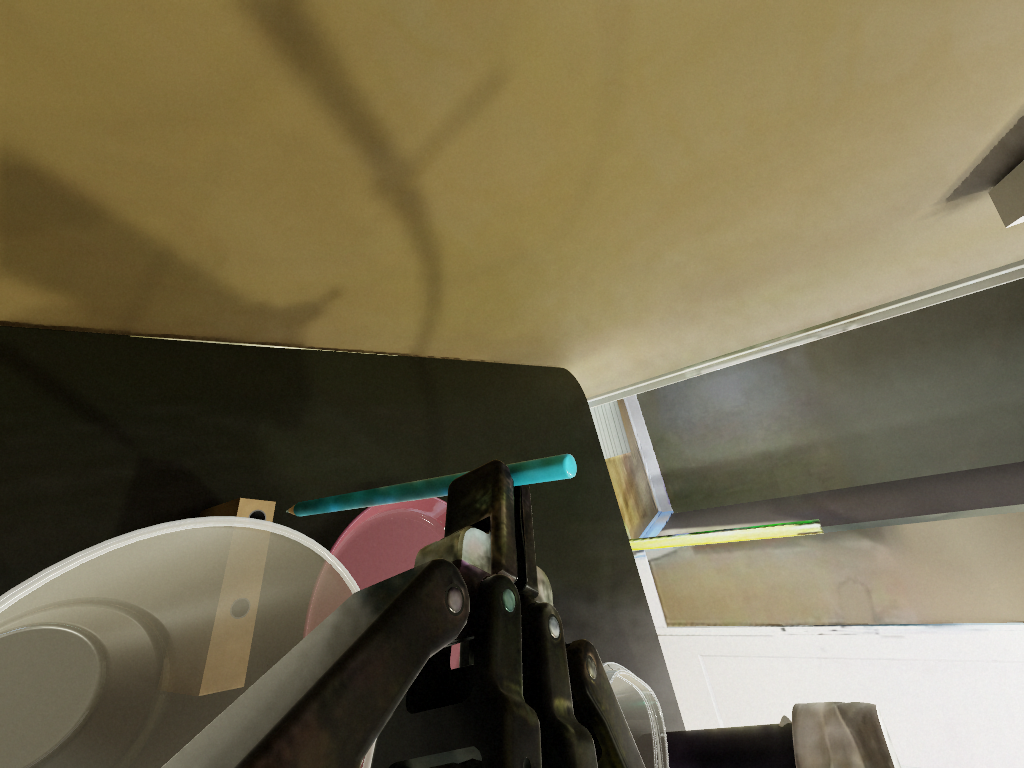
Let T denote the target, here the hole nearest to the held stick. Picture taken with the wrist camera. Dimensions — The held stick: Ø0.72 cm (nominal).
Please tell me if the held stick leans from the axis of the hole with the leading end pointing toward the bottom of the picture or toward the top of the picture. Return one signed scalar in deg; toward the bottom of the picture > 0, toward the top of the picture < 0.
-3
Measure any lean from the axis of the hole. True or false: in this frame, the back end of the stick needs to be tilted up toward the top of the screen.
True
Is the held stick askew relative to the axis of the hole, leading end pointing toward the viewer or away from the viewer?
away
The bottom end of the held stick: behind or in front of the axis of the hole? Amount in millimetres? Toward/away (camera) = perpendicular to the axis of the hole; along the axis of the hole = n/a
behind, 5.3 mm
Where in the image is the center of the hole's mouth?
(257, 518)
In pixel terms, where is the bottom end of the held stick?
(286, 511)
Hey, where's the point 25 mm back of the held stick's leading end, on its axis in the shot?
(310, 507)
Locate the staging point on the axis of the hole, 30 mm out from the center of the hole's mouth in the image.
(287, 510)
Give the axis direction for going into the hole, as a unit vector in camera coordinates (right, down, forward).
[-0.81, 0.30, 0.50]
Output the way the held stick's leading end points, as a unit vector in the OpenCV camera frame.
[-0.78, 0.25, 0.57]
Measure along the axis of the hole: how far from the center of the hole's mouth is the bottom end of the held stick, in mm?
19.9 mm
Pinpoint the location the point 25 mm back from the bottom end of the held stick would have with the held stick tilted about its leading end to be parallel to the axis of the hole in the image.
(313, 503)
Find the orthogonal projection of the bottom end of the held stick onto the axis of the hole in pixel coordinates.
(276, 513)
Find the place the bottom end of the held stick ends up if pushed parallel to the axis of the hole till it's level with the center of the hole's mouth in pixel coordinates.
(267, 516)
